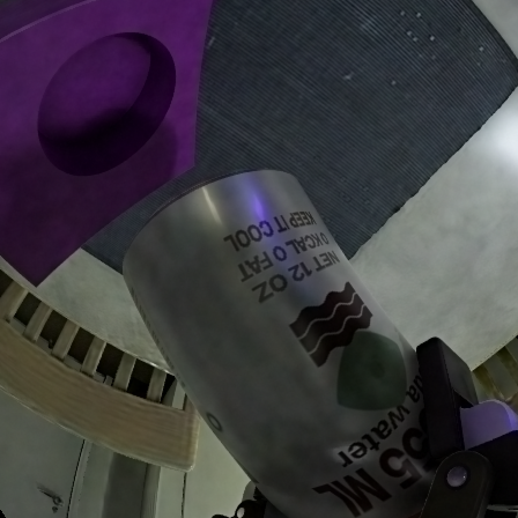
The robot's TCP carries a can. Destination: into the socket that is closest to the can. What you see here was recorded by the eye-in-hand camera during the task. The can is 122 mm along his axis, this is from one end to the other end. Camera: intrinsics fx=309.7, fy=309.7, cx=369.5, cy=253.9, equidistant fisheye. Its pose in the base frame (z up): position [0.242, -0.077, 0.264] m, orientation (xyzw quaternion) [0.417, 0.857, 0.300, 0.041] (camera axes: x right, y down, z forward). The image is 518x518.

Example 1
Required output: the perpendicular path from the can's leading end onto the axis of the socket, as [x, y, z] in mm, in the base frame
[0.2, -0.5, 0.9]

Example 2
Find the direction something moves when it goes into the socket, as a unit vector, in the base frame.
[0.00, -0.88, -0.47]

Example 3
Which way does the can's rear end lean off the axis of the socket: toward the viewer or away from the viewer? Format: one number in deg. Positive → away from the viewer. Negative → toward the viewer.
-2

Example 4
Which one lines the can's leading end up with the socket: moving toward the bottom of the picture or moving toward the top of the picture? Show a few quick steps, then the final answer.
Leading end at (205, 221), socket at (109, 109)
Gap along the axis ≈ 76.3 mm
Pushed straight in, it lands at (111, 109)
Its miss has a component of 1.8 px toward the top of the picture
Scale that way ≈ 2.29 px/mm
Offset = 1.8 / 2.29 = 0.8 mm
=> down

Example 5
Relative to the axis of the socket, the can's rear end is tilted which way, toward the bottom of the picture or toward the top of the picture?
down

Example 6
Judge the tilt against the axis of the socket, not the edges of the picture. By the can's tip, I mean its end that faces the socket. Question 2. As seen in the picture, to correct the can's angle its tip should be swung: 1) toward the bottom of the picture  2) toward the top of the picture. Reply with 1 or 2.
1

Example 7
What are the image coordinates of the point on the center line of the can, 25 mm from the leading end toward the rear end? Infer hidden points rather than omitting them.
(241, 284)

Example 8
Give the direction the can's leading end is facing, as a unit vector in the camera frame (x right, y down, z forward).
[-0.58, -0.81, 0.07]

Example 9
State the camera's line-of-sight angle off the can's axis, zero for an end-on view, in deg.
64 degrees

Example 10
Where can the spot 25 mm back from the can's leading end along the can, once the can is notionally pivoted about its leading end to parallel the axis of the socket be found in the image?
(255, 273)
